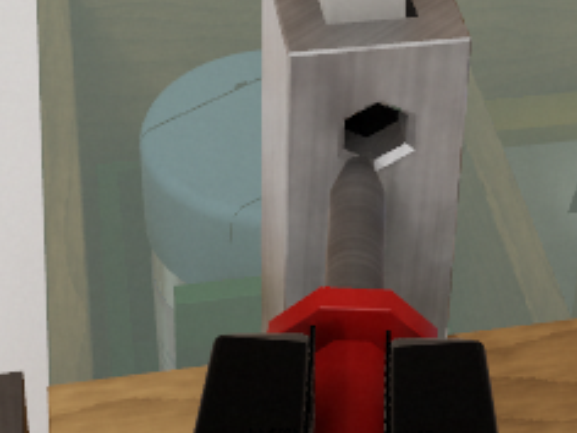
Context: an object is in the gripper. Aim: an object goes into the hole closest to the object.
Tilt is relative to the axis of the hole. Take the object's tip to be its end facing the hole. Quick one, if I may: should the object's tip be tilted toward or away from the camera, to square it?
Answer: Toward
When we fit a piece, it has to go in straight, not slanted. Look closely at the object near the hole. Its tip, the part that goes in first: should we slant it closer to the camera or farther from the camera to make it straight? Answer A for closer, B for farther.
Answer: A
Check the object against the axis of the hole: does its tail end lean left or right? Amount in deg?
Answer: left, 12°
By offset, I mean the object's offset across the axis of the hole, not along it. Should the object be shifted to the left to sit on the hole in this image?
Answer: No
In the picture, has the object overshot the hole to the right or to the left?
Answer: It has overshot to the left.
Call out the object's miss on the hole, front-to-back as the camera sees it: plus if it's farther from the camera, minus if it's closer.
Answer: +3 mm
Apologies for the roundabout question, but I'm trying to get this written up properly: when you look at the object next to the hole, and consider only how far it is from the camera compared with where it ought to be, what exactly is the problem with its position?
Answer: It's too far from the camera
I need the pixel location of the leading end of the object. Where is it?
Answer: [358, 166]
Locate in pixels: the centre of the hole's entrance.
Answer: [376, 135]
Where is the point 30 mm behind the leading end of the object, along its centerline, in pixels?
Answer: [350, 371]
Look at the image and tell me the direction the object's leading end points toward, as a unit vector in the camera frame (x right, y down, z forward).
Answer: [-0.03, -0.51, 0.86]
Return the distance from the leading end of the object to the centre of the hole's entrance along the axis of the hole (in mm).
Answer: 1 mm
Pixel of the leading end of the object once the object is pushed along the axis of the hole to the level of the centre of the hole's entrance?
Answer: [357, 161]
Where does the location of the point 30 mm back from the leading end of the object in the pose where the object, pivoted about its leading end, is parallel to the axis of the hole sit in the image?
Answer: [416, 367]
